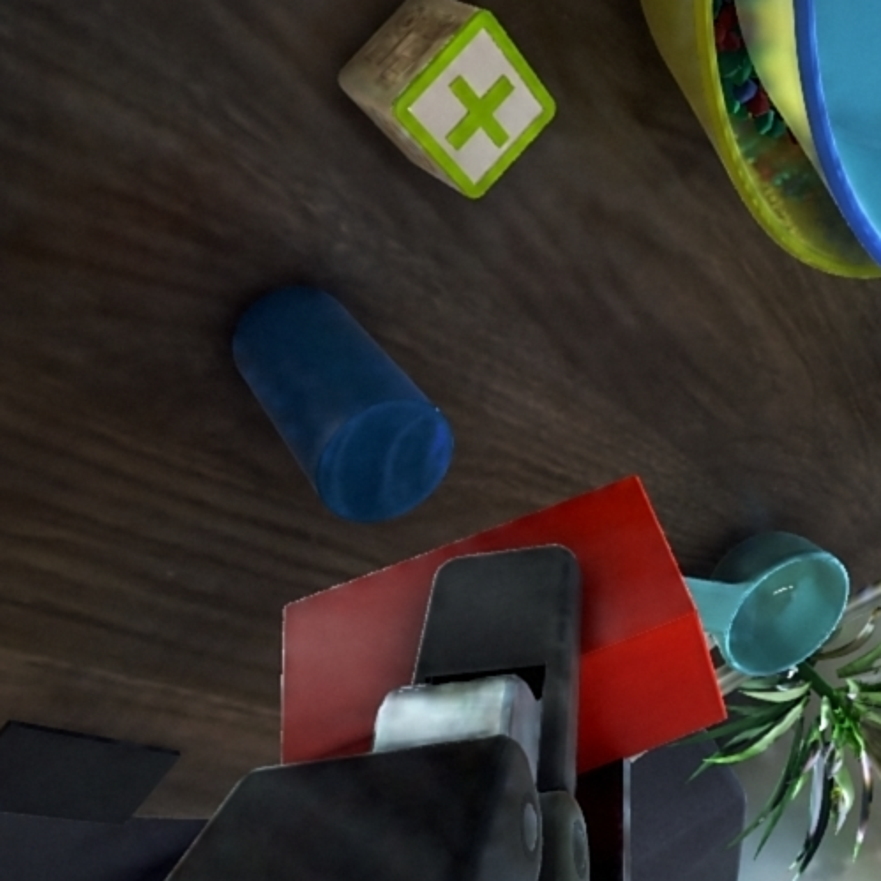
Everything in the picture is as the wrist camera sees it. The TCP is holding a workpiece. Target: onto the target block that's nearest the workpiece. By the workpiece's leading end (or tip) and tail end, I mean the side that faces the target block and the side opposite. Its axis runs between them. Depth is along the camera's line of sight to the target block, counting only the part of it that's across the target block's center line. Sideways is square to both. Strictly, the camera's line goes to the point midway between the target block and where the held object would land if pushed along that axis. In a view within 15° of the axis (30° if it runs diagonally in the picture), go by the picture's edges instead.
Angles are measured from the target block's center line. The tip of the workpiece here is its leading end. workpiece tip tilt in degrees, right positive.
19
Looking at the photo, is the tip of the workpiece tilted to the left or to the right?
To the right.
